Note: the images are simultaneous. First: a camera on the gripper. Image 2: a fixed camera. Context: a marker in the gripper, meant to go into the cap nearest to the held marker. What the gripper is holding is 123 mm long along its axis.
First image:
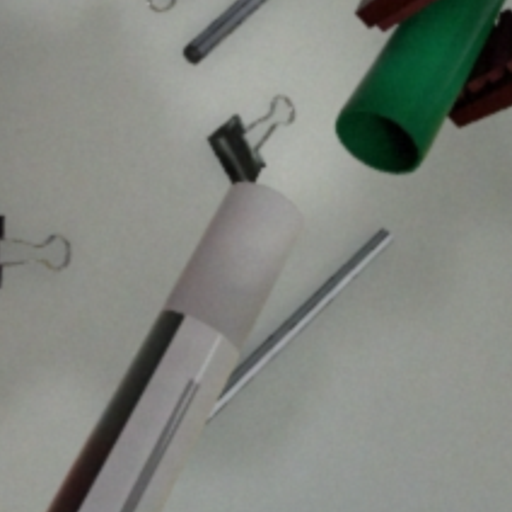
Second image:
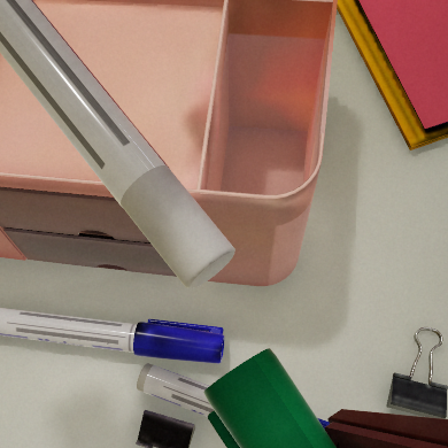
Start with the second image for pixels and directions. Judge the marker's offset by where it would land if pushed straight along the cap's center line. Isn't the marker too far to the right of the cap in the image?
Yes
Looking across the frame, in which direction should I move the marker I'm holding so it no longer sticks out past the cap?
To the left.
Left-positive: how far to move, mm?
7.4 mm
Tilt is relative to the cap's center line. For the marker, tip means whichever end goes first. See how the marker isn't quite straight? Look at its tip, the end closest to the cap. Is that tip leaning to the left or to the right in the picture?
Right
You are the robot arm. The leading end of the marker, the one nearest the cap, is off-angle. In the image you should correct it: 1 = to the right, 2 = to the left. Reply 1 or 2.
2
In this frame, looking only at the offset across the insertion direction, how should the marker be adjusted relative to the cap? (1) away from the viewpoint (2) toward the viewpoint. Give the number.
2
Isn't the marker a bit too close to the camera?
No
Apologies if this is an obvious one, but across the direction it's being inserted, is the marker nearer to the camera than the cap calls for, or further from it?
further
